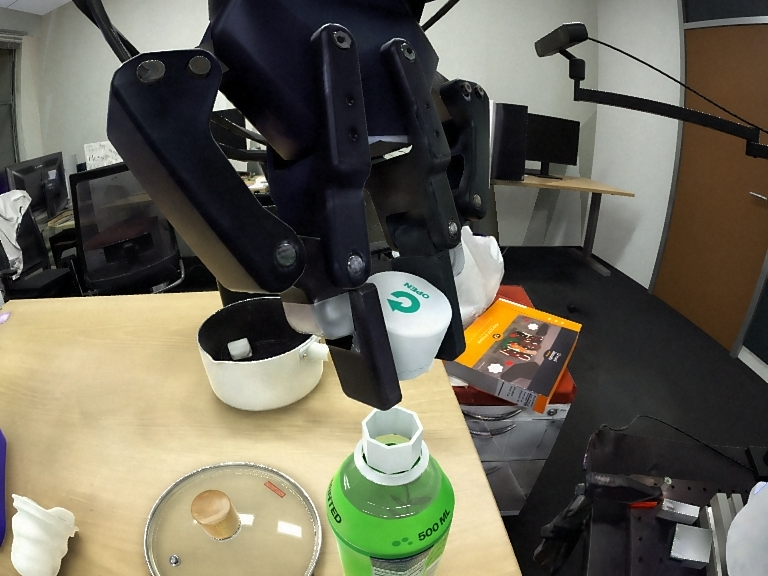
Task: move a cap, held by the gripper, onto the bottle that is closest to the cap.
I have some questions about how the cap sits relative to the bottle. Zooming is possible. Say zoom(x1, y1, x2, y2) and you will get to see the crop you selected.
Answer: zoom(290, 270, 540, 520)
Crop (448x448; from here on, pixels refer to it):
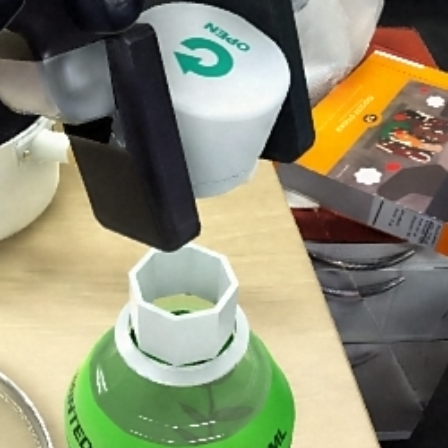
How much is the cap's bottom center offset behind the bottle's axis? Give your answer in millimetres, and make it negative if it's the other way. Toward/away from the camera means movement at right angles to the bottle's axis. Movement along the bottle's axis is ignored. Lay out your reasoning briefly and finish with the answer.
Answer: Bottom at [181, 136], bottle at [182, 279]
Gap along the axis ≈ 39.1 mm
Pushed straight on, it lands at [178, 278]
Its miss has a component of 0.4 px away from the viewer
Scale that way ≈ 3.2 px/mm
Offset = 0.4 / 3.2 = 0.1 mm
Answer: 0.1
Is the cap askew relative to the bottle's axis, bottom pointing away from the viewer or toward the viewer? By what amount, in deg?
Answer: 12 deg away
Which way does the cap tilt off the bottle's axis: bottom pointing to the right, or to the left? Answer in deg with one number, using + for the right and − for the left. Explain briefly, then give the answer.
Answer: Bottom at [181, 136]
20 mm back along its center line: [208, 56]
If it were straight, that would be at [182, 40]
The difference has a component of 25.2 px to the right
At about 5.86 px/mm, that's 25.2 / 5.86 = 4.3 mm
Its tail end leans asin(4.3 / 20) = 12° that way, so its bottom points to the left
Answer: -12
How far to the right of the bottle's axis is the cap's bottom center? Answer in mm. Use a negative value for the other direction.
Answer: -0.9
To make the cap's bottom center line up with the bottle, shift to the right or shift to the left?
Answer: Right
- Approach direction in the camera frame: [0.00, 0.91, 0.42]
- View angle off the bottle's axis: 43 deg
